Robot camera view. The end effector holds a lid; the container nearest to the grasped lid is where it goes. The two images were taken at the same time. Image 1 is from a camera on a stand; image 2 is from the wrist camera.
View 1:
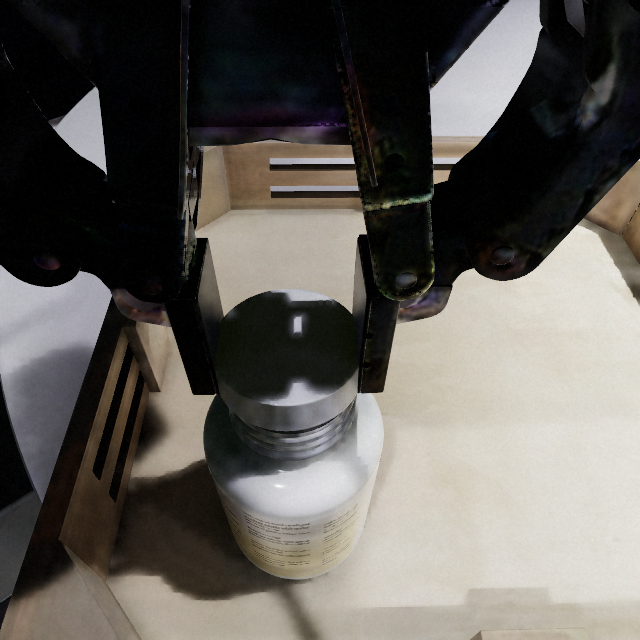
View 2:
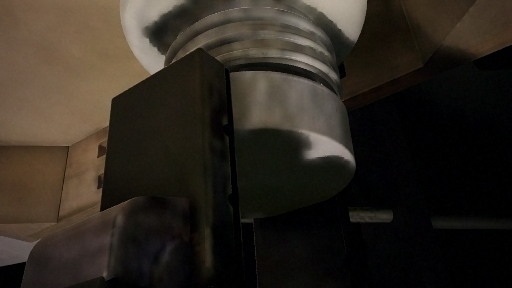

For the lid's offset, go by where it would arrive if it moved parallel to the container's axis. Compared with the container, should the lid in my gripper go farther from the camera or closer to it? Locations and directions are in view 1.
It should go closer to the camera.
